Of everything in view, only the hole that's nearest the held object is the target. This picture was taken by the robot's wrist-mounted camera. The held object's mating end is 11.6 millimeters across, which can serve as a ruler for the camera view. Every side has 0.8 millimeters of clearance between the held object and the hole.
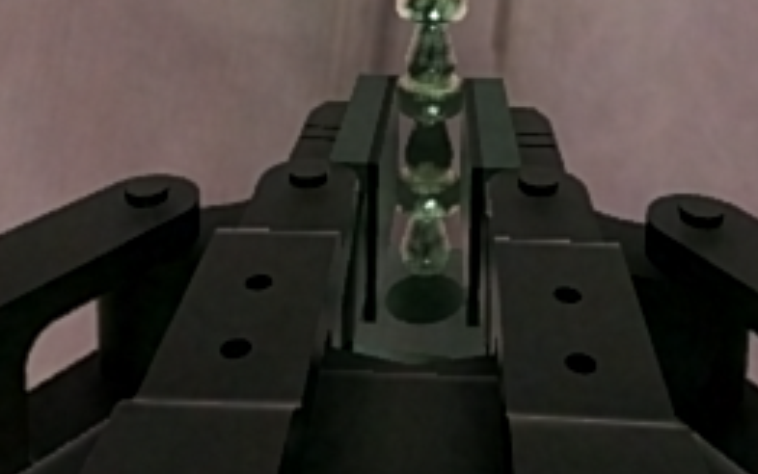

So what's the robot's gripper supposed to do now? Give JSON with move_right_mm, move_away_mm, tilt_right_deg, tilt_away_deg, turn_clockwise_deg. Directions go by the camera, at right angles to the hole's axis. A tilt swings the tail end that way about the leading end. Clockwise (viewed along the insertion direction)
{"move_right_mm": -0.5, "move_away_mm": -5.0, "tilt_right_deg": -5, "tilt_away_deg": -3, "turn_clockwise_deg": 0}
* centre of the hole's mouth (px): (424, 297)
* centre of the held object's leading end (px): (424, 266)
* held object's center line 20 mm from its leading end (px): (427, 153)
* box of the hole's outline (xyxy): [384, 272, 464, 324]
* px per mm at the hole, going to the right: 6.1
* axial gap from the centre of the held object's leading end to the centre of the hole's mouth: 2.2 mm
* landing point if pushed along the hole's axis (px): (425, 278)
